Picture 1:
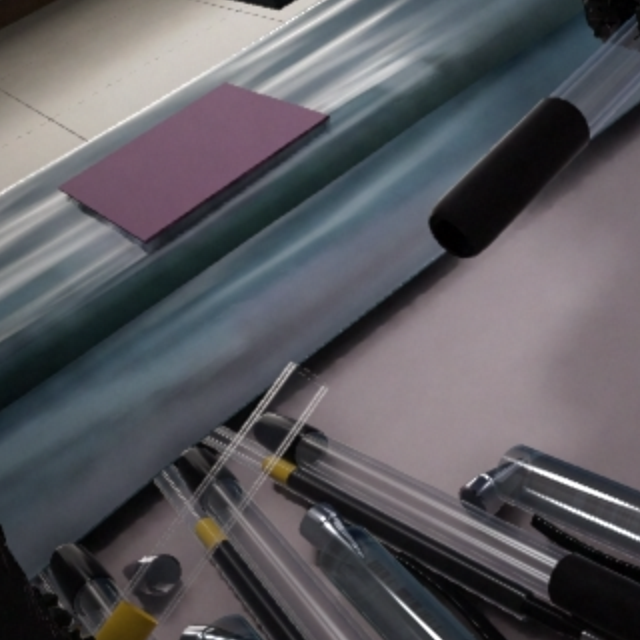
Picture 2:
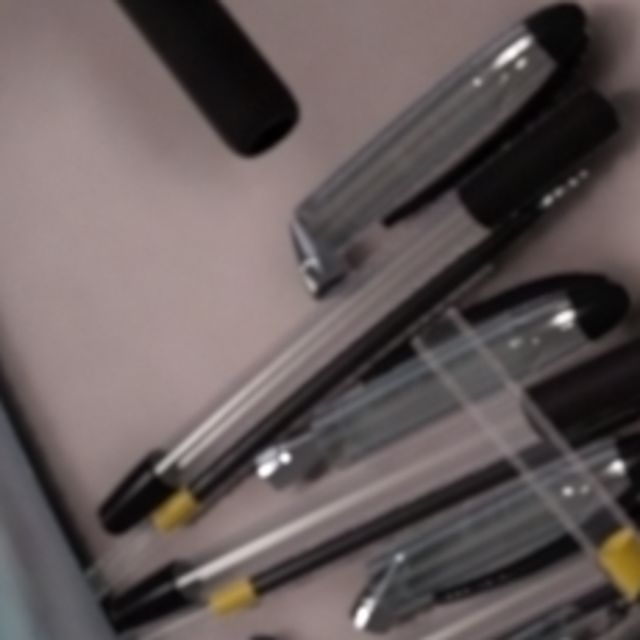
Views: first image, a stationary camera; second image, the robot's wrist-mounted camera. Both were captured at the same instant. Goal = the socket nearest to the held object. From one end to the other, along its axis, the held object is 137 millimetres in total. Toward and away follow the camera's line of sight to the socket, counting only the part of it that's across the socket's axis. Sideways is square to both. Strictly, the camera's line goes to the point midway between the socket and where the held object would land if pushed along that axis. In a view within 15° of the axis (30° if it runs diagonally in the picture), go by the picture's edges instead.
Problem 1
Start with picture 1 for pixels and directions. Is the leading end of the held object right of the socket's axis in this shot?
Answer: no

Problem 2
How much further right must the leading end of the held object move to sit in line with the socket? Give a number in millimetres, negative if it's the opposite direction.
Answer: 1.5

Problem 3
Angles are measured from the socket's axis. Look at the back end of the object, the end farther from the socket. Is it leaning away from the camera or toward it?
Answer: Away

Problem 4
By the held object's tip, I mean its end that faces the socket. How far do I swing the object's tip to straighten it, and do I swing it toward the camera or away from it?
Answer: 10.1°, away from the camera

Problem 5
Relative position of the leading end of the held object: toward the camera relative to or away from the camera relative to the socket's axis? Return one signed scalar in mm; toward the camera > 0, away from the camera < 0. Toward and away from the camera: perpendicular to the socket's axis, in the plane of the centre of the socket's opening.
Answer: 2.8

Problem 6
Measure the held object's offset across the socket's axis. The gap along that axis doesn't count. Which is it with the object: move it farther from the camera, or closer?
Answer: Move it farther from the camera, 2.8 mm.

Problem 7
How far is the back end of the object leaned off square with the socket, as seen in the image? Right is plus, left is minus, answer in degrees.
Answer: 6.8°

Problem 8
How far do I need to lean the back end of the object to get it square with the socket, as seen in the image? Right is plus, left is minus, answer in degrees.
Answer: -6.8°
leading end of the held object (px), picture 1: [309, 375]
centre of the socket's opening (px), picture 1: [451, 235]
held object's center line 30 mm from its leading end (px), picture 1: [146, 603]
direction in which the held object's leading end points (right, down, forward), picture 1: [0.50, -0.77, 0.39]
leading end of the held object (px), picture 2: [432, 325]
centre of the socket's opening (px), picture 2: [270, 134]
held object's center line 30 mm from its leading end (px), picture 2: [609, 536]
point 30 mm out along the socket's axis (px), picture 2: [439, 338]
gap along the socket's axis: 28.9 mm
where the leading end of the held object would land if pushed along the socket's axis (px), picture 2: [266, 125]
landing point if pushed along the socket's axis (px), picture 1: [450, 220]
